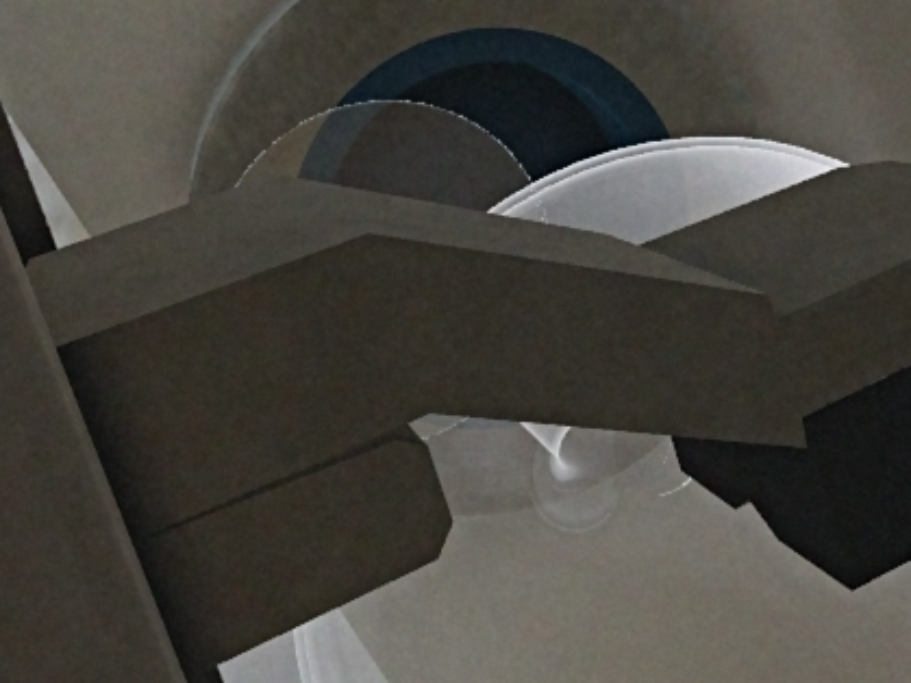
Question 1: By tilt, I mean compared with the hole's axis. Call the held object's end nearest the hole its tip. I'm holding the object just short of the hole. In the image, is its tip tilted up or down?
Down
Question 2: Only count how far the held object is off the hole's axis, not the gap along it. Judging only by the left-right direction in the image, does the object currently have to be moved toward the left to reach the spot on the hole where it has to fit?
No
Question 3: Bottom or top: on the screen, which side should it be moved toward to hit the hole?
top
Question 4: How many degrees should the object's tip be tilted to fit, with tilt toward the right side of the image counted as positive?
5°
